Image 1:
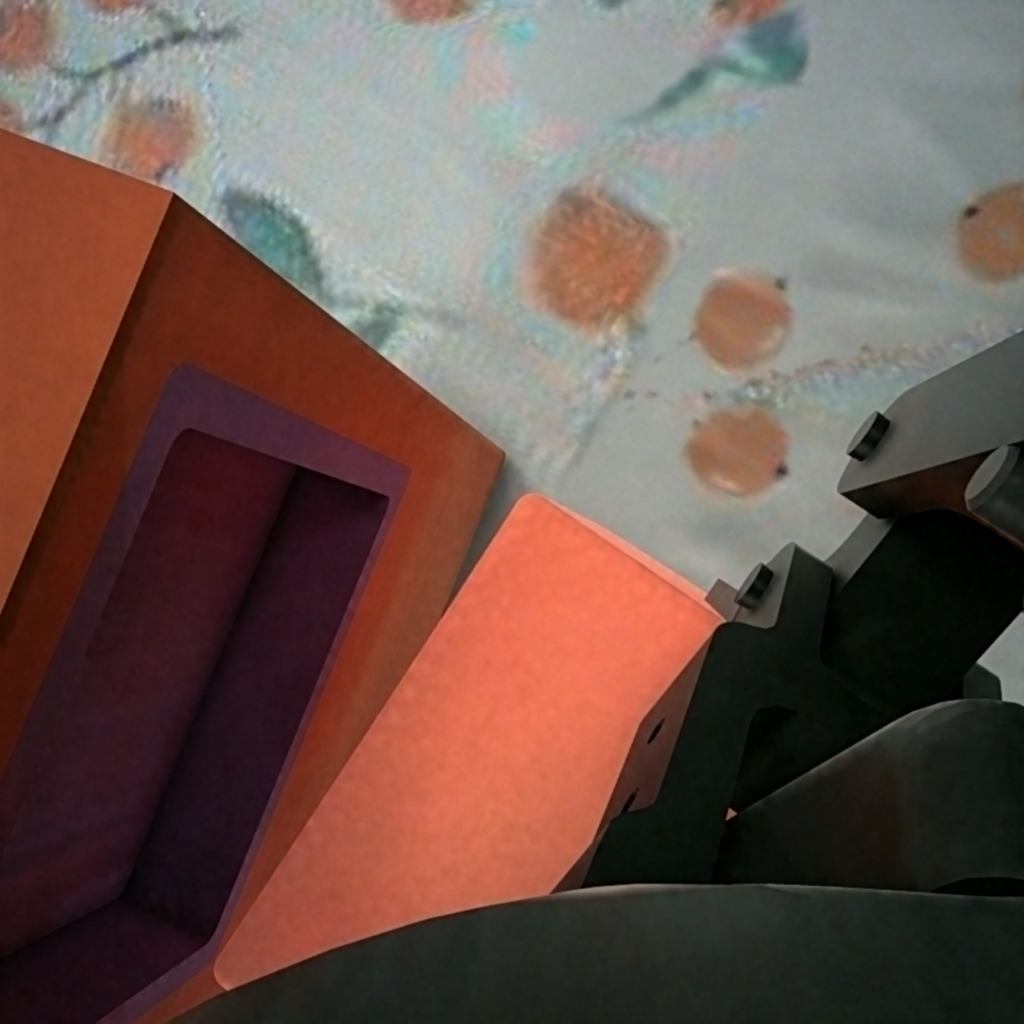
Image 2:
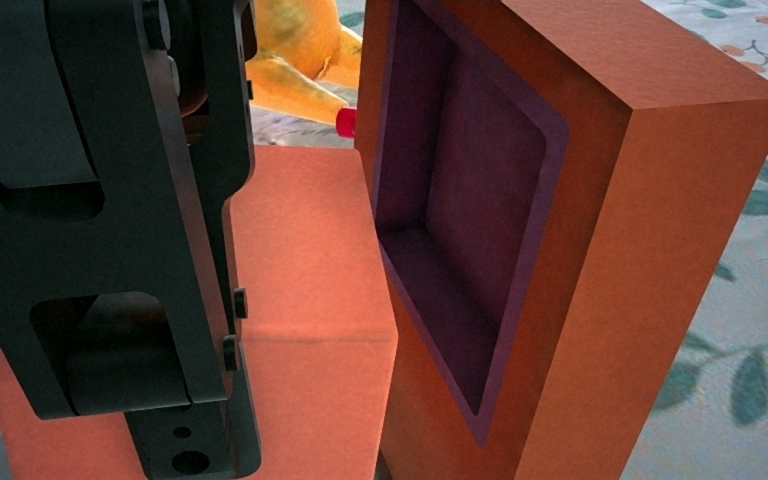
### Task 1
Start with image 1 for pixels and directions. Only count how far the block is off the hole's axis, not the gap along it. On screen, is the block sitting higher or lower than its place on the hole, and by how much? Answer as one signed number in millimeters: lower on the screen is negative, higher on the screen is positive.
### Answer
+18 mm
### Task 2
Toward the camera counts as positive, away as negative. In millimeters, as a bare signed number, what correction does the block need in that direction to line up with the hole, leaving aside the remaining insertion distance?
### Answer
30
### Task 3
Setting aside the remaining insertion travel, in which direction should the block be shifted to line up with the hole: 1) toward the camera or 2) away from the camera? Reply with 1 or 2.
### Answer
1
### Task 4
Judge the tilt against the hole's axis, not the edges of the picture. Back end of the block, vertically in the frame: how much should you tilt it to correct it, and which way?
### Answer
12°, up
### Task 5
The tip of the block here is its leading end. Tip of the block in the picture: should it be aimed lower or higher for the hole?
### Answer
lower
